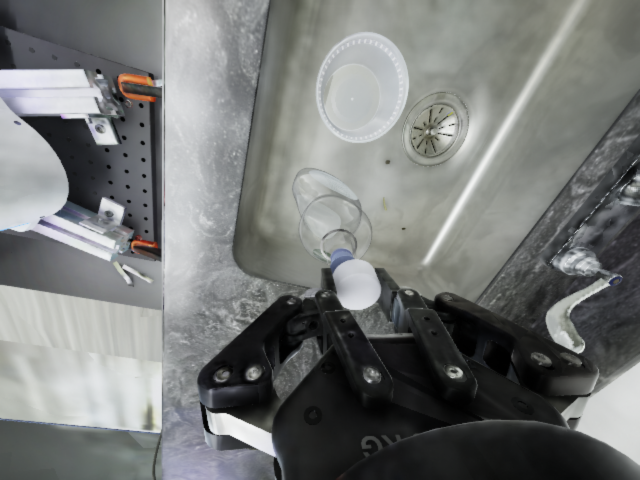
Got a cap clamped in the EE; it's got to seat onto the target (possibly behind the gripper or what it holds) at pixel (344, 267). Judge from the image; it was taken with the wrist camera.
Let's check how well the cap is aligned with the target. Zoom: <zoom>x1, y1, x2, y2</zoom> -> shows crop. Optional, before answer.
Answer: <zoom>300, 210, 400, 310</zoom>
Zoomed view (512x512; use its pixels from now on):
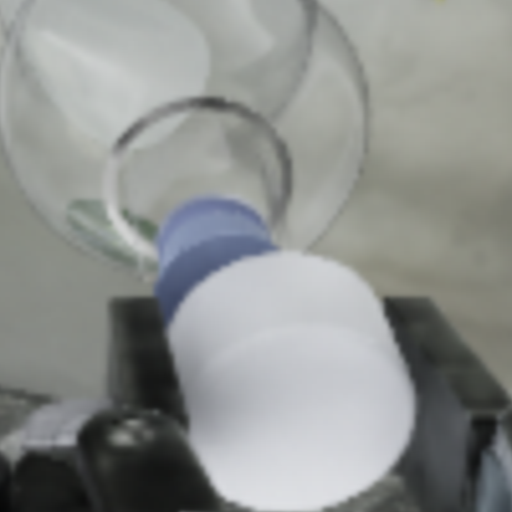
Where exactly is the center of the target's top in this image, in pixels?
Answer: (226, 296)
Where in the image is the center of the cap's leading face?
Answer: (275, 345)
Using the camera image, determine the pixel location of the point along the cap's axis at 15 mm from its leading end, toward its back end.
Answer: (295, 414)
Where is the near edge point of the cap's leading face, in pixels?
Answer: (251, 255)
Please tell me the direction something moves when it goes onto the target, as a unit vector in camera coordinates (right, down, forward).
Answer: [-0.04, -0.45, 0.89]
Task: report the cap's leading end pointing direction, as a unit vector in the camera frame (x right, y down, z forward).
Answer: [-0.05, -0.46, 0.89]
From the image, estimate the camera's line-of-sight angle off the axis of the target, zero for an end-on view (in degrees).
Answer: 35°
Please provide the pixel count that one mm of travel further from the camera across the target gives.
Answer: 5.9
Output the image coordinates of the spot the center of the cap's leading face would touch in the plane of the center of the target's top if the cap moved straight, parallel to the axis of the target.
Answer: (273, 338)
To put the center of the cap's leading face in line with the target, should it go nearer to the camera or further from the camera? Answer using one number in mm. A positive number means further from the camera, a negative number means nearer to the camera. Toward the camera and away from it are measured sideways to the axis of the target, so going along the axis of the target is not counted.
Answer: -9
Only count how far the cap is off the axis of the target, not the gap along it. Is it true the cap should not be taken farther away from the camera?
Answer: Yes
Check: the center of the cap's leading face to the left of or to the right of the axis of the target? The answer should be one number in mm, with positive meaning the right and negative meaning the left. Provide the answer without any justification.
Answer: 5
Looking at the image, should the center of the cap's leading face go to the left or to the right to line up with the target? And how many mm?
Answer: left, 5 mm
